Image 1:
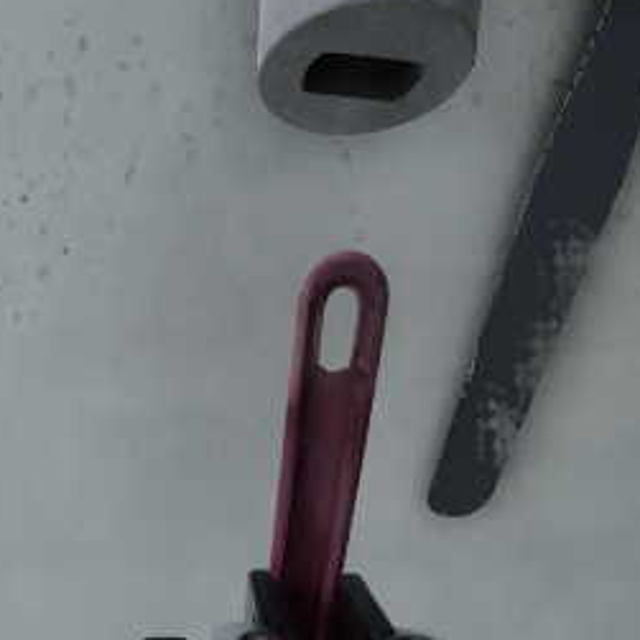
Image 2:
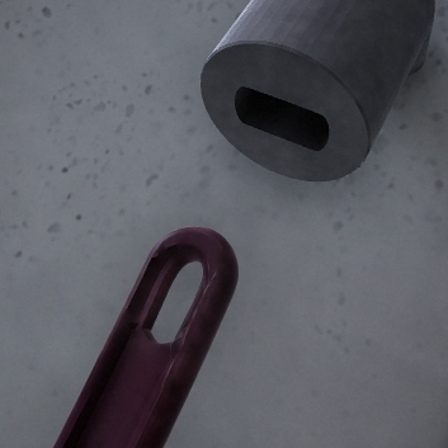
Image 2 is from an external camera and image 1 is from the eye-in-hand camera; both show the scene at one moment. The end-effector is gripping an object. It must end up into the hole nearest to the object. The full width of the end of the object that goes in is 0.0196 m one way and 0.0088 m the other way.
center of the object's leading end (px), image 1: [348, 250]
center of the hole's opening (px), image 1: [361, 78]
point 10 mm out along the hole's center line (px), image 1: [357, 131]
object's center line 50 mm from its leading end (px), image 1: [319, 481]
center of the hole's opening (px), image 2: [280, 119]
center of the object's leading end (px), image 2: [212, 230]
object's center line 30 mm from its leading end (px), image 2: [146, 368]
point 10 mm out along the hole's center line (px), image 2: [261, 150]
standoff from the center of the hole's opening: 33.3 mm
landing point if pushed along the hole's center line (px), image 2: [280, 118]
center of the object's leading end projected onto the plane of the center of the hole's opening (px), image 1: [361, 77]
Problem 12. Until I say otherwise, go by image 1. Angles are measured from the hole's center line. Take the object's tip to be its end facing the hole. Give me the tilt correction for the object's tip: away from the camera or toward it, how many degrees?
Away from the camera, 14.4°
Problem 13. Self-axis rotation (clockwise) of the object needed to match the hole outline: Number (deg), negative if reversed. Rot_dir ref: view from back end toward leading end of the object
13.5
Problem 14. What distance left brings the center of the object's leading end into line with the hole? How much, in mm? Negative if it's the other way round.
0.1
